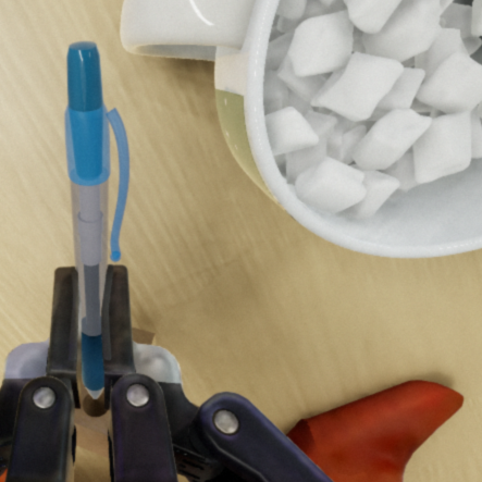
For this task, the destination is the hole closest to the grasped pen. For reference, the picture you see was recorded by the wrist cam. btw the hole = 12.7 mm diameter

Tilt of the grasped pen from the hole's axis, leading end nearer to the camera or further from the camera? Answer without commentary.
nearer
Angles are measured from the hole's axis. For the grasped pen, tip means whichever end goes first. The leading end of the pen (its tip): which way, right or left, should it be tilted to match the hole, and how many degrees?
Right, 5°
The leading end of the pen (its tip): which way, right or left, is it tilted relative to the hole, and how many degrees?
Left, 5°
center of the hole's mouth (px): x=95, y=404
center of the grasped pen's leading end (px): x=95, y=397
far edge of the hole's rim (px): x=93, y=391
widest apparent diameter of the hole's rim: 27 px
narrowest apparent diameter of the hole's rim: 25 px
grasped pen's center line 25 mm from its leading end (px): x=94, y=367
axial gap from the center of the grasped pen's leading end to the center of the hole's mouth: 7.2 mm
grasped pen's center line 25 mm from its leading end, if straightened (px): x=89, y=371
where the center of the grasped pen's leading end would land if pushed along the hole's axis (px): x=96, y=404
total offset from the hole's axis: 0.5 mm
